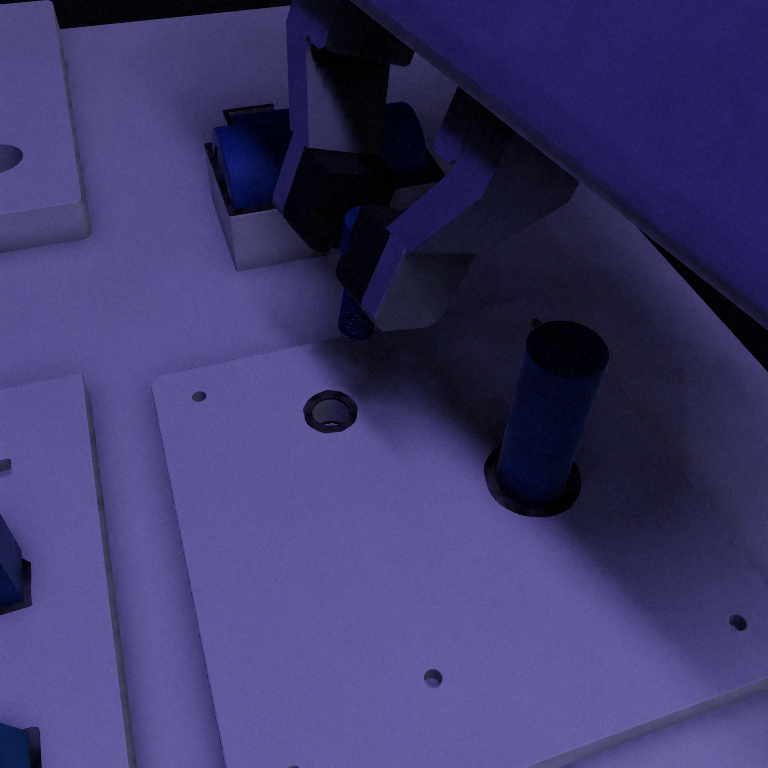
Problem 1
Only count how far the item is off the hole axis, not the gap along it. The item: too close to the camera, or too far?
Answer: Too far
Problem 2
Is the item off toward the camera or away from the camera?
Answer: away from the camera
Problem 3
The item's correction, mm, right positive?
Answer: -5.8 mm
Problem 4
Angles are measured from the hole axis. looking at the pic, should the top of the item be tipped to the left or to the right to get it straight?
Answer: left
